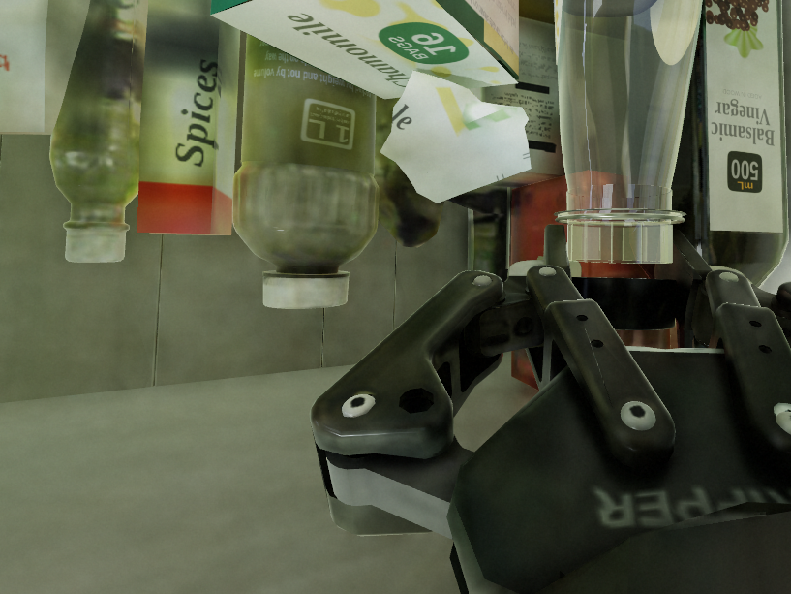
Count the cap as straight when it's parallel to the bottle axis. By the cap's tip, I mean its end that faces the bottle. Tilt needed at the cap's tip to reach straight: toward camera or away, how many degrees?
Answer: Toward, 4°
